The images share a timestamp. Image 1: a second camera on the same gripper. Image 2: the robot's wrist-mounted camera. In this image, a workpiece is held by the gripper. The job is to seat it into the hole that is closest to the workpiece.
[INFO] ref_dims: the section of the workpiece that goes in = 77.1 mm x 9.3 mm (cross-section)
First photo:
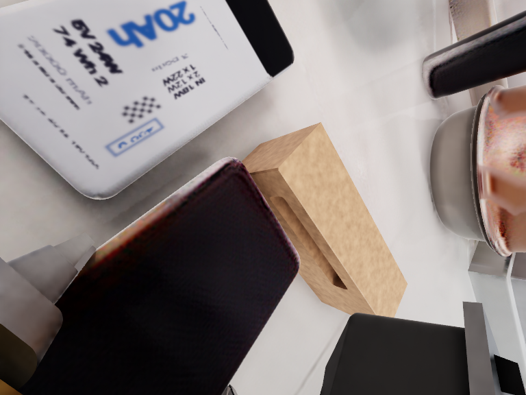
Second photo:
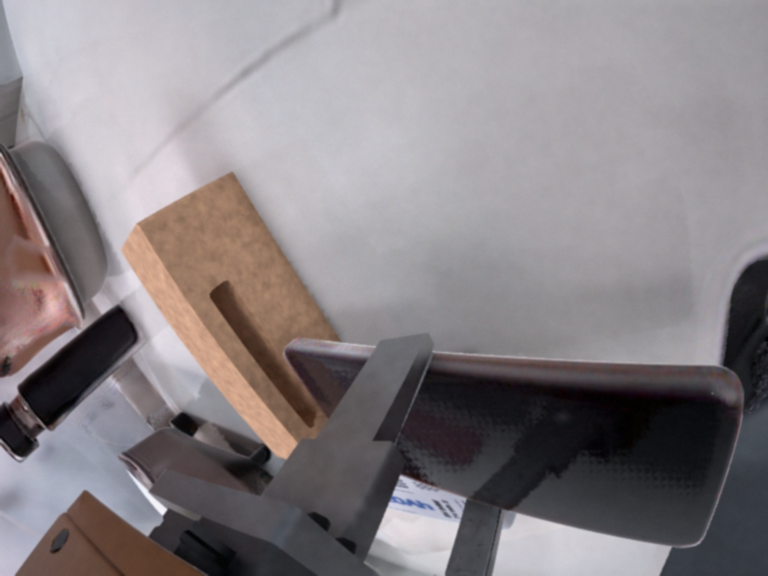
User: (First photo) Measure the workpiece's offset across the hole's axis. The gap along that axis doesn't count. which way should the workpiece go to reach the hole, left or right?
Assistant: right
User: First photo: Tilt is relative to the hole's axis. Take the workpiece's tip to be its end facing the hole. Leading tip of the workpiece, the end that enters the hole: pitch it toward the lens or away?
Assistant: Toward the lens
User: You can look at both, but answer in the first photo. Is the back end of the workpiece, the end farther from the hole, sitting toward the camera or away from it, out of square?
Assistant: Toward the camera
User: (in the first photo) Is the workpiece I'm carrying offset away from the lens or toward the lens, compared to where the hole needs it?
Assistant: It's offset toward the lens.
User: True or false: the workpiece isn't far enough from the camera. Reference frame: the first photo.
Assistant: True
